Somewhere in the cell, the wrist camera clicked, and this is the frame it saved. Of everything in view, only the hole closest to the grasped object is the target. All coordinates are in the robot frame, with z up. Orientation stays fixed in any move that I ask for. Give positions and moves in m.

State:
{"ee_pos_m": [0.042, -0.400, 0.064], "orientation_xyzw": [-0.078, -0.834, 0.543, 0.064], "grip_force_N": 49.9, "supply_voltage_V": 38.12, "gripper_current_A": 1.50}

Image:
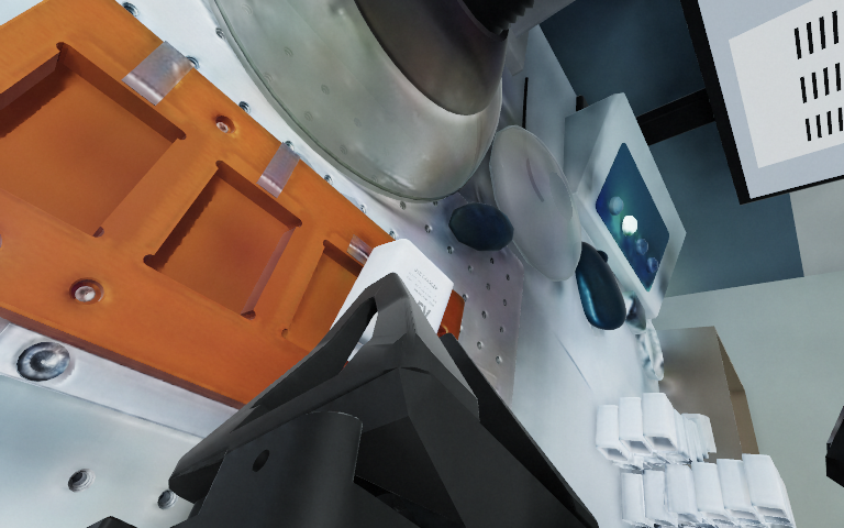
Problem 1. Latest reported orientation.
[-0.078, -0.834, 0.543, 0.064]
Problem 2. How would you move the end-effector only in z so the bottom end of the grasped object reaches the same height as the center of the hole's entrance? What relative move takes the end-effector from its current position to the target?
[0.000, 0.000, -0.015]
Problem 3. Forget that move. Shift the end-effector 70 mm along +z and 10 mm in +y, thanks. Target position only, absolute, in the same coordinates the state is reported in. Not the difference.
[0.042, -0.390, 0.134]
